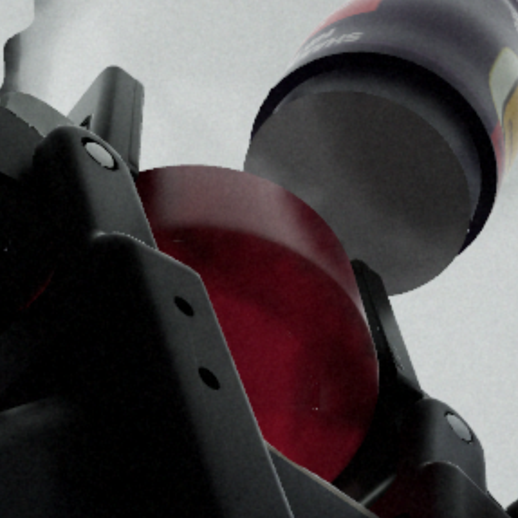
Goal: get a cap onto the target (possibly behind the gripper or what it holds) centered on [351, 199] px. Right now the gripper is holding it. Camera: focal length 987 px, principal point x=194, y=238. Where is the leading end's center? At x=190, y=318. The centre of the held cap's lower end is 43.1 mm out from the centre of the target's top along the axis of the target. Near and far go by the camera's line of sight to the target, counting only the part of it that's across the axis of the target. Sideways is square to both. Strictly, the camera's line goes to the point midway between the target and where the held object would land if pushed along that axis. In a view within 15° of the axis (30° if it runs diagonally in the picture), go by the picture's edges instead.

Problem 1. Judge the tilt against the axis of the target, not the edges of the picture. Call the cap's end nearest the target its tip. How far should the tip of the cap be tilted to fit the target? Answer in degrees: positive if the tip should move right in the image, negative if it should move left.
+19°
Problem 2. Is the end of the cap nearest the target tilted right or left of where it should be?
left
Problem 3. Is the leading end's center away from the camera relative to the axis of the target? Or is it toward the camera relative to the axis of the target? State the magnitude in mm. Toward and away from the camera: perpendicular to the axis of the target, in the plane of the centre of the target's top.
away, 5.8 mm
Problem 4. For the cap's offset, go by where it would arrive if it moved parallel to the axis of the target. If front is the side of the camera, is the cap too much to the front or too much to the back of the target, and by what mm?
Too much to the back, 5.8 mm.
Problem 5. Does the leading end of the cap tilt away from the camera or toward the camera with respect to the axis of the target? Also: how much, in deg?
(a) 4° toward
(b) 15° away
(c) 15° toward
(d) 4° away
b
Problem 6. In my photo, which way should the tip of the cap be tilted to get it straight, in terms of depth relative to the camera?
Toward the camera
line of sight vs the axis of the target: 32°
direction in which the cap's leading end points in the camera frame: [-0.02, -0.46, 0.89]
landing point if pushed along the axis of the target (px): x=280, y=187
